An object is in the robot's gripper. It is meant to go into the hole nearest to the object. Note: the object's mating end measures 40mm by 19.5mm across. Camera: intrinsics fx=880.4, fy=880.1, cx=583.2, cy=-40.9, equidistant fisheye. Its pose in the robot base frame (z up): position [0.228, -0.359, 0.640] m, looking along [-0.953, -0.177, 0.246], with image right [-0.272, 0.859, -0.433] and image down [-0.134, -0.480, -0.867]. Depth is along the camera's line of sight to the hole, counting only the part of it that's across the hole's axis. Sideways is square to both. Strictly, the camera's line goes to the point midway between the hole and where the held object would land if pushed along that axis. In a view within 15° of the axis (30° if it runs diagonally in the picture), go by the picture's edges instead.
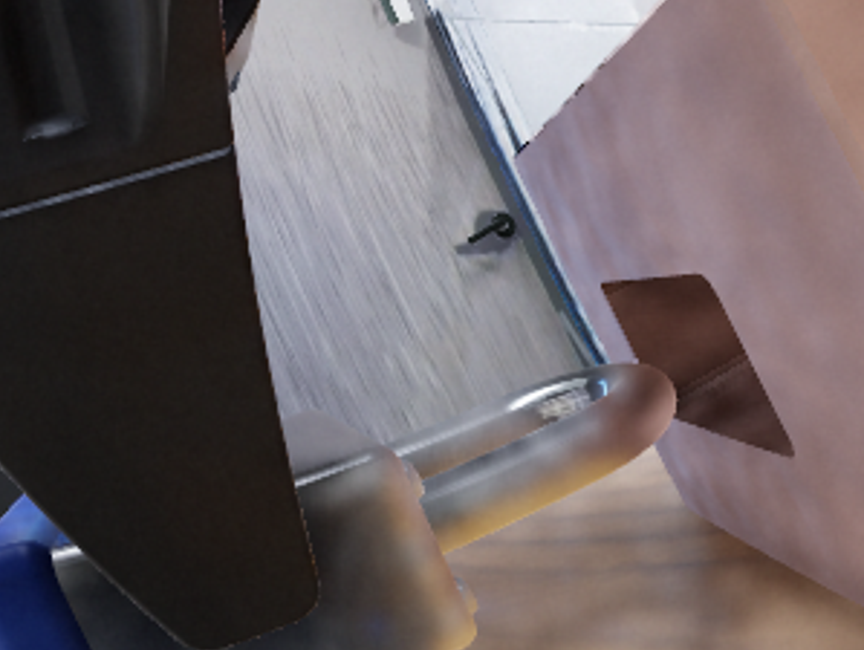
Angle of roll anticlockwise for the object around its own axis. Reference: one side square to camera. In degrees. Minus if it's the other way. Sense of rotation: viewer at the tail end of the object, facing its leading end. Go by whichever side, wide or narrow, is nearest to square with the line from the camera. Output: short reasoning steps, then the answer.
Across its leading end, its midline runs from [645, 357] to [663, 401]
Square to the camera, that would run from [642, 357] to [666, 400]
So it's rolled about 14° clockwise
So: -14
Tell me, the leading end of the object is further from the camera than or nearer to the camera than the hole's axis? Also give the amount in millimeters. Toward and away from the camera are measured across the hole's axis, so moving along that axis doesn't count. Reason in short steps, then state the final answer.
Leading end at [654, 379], hole at [681, 358]
Gap along the axis ≈ 4.0 mm
Pushed straight in, it lands at [684, 362]
Its miss has a component of 0.3 px nearer to the camera
Scale that way ≈ 2.28 px/mm
Offset = 0.3 / 2.28 = 0.1 mm
So: 0.1 mm nearer
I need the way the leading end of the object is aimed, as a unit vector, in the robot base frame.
[-0.70, 0.71, -0.07]
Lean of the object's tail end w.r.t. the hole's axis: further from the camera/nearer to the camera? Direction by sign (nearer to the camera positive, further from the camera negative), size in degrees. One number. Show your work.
If it were straight, the object would be seen about 77° from end-on
It's seen about 64° from end-on
Its tail end leans 77 - 64 = 13° nearer to the camera, so its leading end points further from the camera
So: 13
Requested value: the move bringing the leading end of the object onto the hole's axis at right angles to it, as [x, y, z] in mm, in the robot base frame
[-0.2, -0.1, 0.6]
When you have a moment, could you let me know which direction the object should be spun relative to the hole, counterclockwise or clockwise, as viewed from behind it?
Counterclockwise
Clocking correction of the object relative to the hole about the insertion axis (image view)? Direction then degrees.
CCW 2 deg
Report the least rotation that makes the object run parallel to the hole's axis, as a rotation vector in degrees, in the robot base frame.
[3, 2, -12]
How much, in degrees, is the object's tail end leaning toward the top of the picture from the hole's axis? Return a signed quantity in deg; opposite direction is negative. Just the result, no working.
1
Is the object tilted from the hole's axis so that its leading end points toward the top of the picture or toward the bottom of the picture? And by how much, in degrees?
1 deg down
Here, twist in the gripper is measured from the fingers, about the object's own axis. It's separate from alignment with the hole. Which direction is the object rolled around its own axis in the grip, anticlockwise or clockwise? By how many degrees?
4 deg clockwise
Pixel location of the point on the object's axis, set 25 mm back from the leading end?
[457, 472]
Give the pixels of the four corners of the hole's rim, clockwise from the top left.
[597, 282], [705, 272], [800, 461], [664, 414]
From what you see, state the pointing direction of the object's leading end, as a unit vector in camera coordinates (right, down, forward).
[0.83, -0.19, 0.52]
